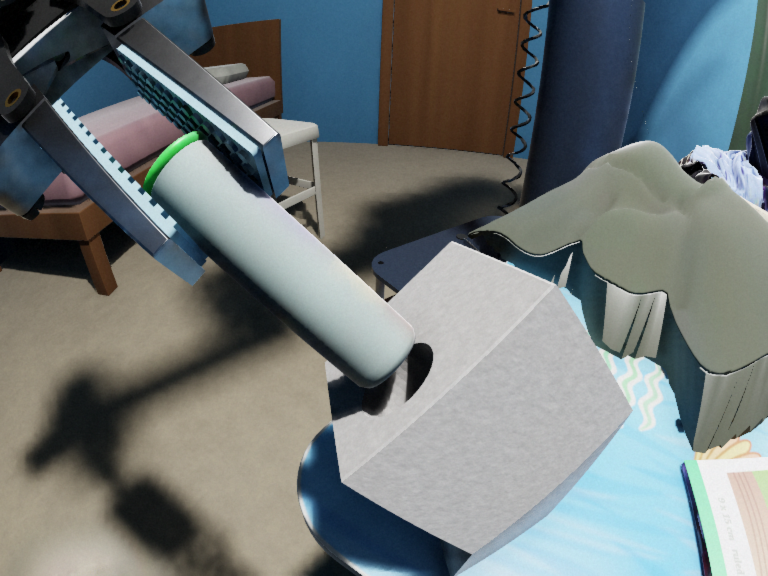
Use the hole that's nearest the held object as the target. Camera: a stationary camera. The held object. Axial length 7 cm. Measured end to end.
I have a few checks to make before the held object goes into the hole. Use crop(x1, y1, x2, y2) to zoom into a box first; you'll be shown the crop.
crop(160, 140, 510, 490)
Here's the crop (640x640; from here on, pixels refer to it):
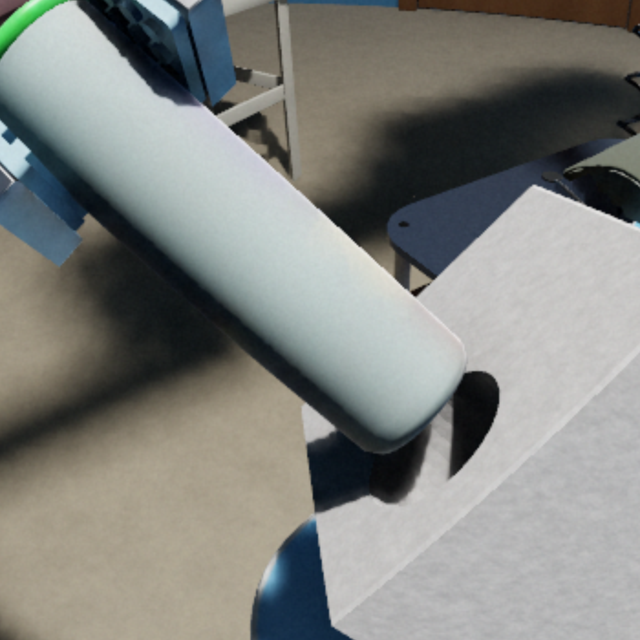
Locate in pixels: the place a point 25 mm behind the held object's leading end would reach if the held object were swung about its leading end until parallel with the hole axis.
(282, 273)
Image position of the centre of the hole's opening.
(431, 437)
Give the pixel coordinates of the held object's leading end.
(420, 403)
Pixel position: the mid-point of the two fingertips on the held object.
(109, 120)
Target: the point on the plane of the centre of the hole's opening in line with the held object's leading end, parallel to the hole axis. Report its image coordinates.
(439, 419)
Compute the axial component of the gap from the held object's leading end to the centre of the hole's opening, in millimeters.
3.7 mm
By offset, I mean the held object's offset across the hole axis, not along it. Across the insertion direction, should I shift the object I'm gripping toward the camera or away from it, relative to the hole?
I should shift it toward the camera.
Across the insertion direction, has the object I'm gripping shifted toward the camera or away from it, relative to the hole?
It has shifted away from the camera.
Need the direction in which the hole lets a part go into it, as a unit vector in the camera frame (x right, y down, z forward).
[0.67, 0.68, 0.31]
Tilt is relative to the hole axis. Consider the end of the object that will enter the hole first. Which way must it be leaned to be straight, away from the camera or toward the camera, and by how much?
Away from the camera, 8°
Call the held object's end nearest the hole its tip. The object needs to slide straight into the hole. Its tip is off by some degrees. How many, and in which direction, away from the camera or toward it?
8 degrees, toward the camera.
